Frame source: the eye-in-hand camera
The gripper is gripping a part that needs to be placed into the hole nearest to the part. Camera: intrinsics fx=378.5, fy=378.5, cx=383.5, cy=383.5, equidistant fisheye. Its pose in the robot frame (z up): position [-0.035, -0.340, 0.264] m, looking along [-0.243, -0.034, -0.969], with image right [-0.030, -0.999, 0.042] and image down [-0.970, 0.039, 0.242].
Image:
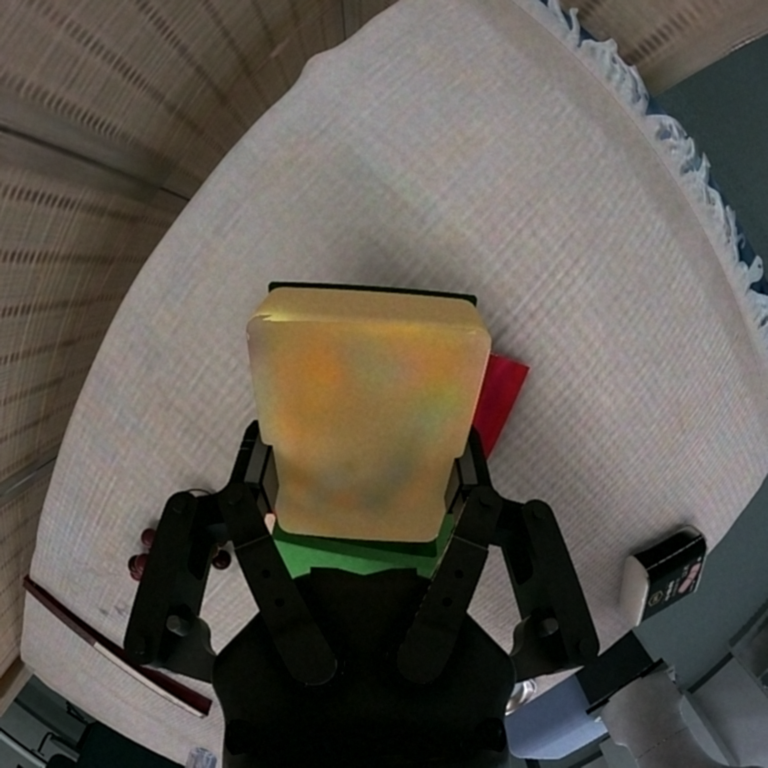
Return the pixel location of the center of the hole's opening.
(371, 522)
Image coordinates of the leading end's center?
(359, 514)
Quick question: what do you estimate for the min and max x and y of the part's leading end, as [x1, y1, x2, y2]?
[284, 486, 432, 543]
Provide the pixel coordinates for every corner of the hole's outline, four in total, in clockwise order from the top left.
(308, 484), (432, 511), (437, 558), (298, 533)
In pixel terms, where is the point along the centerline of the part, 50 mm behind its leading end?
(363, 440)
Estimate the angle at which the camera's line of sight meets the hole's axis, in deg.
38 degrees
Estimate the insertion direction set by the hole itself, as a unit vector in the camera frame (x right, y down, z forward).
[-0.31, 0.79, 0.53]
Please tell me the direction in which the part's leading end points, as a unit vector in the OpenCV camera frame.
[-0.07, 0.83, 0.56]
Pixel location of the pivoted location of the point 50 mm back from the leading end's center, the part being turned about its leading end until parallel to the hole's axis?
(393, 444)
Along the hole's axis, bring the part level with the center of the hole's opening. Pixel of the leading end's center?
(349, 535)
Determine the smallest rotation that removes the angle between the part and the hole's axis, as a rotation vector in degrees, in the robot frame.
[5, -1, -13]
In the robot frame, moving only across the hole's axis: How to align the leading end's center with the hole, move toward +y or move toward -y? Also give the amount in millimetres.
-y, 11.9 mm
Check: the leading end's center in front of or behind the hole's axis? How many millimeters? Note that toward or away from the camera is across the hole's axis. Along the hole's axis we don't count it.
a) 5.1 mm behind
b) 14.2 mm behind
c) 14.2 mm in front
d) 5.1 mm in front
c
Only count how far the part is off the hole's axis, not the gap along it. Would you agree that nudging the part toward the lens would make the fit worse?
Yes
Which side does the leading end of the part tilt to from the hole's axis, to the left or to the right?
right
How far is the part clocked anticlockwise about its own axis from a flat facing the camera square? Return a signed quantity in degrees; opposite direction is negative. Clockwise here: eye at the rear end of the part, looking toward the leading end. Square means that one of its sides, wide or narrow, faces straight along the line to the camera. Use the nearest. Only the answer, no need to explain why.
-1
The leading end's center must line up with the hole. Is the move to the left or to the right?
right
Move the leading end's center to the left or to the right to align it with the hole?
right
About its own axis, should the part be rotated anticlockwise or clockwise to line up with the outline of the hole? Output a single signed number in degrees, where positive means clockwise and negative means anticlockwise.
-1
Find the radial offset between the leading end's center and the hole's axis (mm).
16.1 mm
